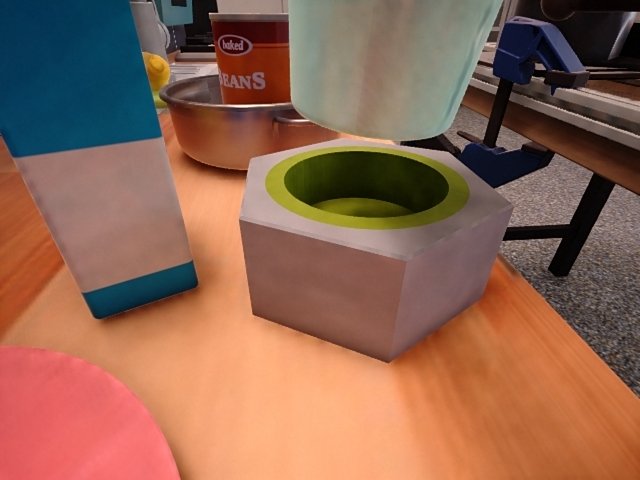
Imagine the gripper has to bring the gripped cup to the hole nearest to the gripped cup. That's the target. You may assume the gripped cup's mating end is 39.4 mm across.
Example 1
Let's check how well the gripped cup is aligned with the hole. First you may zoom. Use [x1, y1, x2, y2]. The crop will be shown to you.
[200, 0, 540, 340]
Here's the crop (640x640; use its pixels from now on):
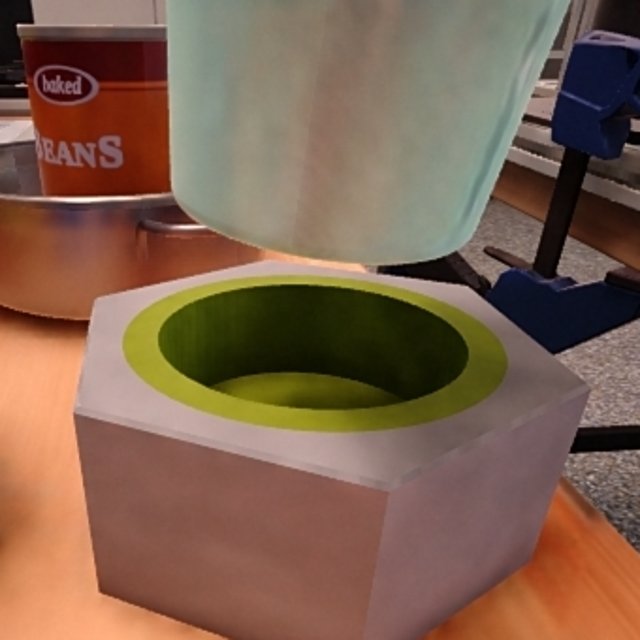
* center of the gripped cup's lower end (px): (319, 214)
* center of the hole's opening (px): (309, 334)
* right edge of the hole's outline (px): (466, 344)
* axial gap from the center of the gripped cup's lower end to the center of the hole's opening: 15.8 mm
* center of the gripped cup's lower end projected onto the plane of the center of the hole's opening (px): (309, 332)
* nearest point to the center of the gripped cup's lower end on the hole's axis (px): (319, 215)
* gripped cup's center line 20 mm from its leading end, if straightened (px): (334, 22)
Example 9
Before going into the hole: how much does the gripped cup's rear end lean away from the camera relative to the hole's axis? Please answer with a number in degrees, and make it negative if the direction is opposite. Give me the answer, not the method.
-3
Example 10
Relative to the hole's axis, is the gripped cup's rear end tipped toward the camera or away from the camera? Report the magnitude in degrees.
toward, 3 degrees
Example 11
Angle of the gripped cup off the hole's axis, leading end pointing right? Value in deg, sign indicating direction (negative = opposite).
-6
